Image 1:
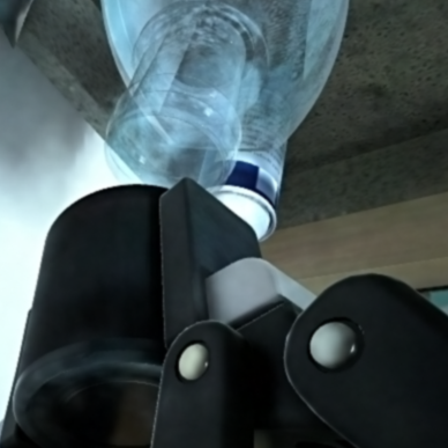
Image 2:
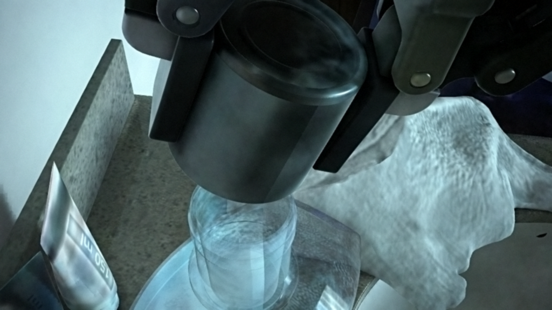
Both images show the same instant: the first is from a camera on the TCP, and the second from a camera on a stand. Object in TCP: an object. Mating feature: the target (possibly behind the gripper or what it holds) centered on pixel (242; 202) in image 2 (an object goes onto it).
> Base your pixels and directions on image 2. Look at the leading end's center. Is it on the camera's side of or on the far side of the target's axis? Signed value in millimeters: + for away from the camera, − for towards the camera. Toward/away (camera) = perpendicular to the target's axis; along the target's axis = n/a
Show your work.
Image 2: leading end at [239, 143], target at [242, 202]
Image 1: leading end at [134, 255], target at [164, 164]
Let g be the gap along the axis, d the offset away from image 2's camera, and s the offset to the right in image 2
s ≈ -0.5 mm
In image 2 it looks 17.2 mm out along the axis: 0.59 g + 0.81 d = 17.2
In image 1 it looks 22.4 mm out along the axis: 0.73 g - 0.34 d - 0.6 s = 22.4
Solving: g = 30.0 mm, d = -0.6 mm
Answer: -0.6
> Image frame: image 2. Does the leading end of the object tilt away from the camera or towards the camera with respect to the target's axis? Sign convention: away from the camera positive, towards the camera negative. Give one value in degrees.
+2
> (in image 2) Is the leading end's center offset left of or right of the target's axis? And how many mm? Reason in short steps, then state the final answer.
Leading end at [239, 143], target at [242, 202]
Gap along the axis ≈ 30.0 mm
Pushed straight on, it lands at [240, 204]
Its miss has a component of 1.6 px left
Scale that way ≈ 3.03 px/mm
Offset = 1.6 / 3.03 = 0.5 mm
Answer: 0.5 mm left
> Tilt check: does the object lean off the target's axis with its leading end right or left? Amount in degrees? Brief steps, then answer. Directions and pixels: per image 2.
Leading end at [239, 143]
30 mm back along its center line: [275, 69]
If it were straight, that would be at [237, 62]
The difference has a component of 37.9 px right
At about 4.0 px/mm, that's 37.9 / 4.0 = 9.5 mm
Its tail end leans asin(9.5 / 30) = 18° that way, so its leading end points left
Answer: 18° left
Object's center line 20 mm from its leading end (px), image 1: [131, 322]
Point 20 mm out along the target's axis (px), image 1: [144, 221]
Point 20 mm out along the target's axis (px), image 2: [241, 163]
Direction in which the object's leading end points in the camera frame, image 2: [-0.35, 0.60, 0.72]
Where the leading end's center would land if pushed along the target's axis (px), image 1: [165, 166]
